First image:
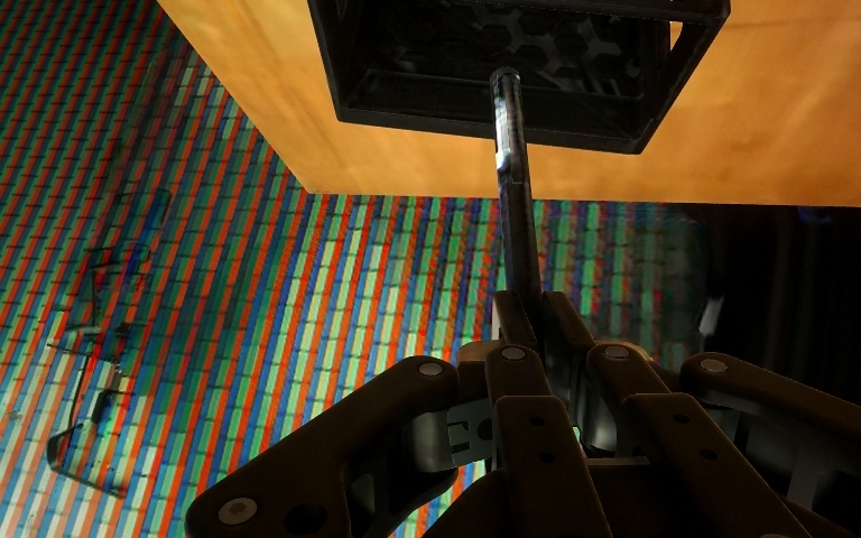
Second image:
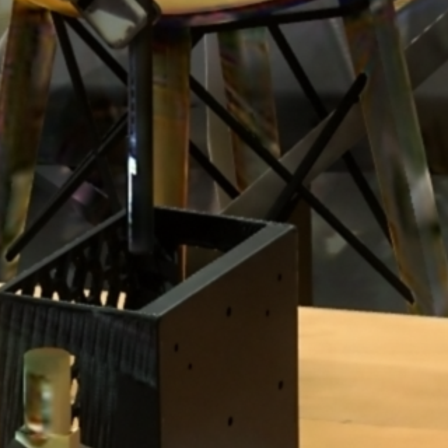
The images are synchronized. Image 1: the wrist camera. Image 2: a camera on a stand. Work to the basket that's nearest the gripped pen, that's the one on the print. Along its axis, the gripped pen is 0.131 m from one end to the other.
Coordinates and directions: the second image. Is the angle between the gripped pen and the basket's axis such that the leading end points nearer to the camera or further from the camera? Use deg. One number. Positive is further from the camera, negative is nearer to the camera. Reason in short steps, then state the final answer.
If it were straight, the gripped pen would be seen about 71° from end-on
It's seen about 80° from end-on
Its back end leans 80 - 71 = 9° further from the camera, so its leading end points nearer to the camera
Answer: -9

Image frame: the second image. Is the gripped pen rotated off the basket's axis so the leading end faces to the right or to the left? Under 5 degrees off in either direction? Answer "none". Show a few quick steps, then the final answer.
Leading end at x=141, y=252
50 mm back along its center line: x=140, y=136
If it were straight, that would be at x=139, y=141
The difference has a component of 2.1 px to the right
At about 2.36 px/mm, that's 2.1 / 2.36 = 0.9 mm
Its back end leans asin(0.9 / 50) = 1° that way, so its leading end points to the left
Answer: none

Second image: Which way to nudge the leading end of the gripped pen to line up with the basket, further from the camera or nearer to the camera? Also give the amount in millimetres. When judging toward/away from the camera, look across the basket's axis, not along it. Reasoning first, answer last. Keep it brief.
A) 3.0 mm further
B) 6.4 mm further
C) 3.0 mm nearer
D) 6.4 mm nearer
The second image: leading end at x=141, y=252, basket at x=138, y=257
The first image: leading end at x=504, y=75, basket at x=496, y=72
Let g be the gap along the axis, d the offset away from the second image's camera, and s the offset to the right in the second image
s ≈ 1.2 mm
In the second image it looks 2.0 mm out along the axis: 0.95 g + 0.32 d = 2.0
In the first image it looks 3.2 mm across the axis (right is positive): 0.9 d + 0.44 s = 3.2
Solving: g = 1.1 mm, d = 3.0 mm
Answer: C

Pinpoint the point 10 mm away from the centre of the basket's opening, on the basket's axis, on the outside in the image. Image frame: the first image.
x=493, y=94

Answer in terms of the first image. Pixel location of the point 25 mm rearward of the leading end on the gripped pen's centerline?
x=509, y=130

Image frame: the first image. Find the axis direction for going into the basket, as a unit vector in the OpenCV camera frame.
[0.13, -0.93, 0.35]

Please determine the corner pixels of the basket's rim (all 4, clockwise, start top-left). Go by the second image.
x=2, y=291, x=140, y=205, x=269, y=224, x=137, y=312

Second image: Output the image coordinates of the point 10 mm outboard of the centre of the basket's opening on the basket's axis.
x=138, y=235

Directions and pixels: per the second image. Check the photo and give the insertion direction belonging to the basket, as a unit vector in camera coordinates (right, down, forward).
[0.01, 0.94, 0.35]

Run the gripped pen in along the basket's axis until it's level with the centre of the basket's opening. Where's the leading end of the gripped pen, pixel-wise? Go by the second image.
x=141, y=255

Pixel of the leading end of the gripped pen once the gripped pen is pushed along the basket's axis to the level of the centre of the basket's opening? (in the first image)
x=504, y=72

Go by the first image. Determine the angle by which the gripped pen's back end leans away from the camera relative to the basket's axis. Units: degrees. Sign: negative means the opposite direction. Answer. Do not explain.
-3
